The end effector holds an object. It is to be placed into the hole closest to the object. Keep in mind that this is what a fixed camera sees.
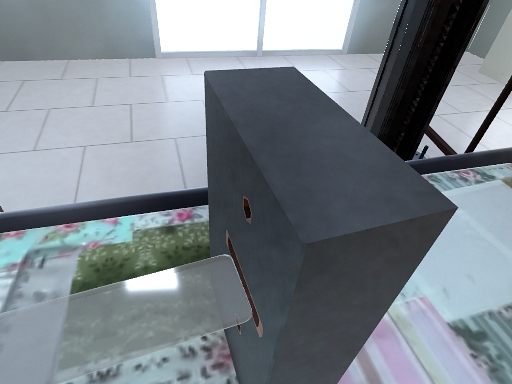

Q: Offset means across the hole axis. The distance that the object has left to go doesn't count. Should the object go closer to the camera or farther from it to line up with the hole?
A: Farther
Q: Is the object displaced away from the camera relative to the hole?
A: No
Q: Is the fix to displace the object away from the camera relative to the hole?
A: Yes
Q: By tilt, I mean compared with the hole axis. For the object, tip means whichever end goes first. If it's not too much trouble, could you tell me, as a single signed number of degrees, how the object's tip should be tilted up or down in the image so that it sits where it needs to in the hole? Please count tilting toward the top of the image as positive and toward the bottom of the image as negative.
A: -2°
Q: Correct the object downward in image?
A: No
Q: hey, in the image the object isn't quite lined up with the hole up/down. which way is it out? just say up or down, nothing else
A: down
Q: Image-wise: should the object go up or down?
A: Up
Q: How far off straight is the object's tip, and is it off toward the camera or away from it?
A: 5°, toward the camera
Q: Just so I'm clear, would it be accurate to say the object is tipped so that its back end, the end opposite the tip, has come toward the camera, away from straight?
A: No
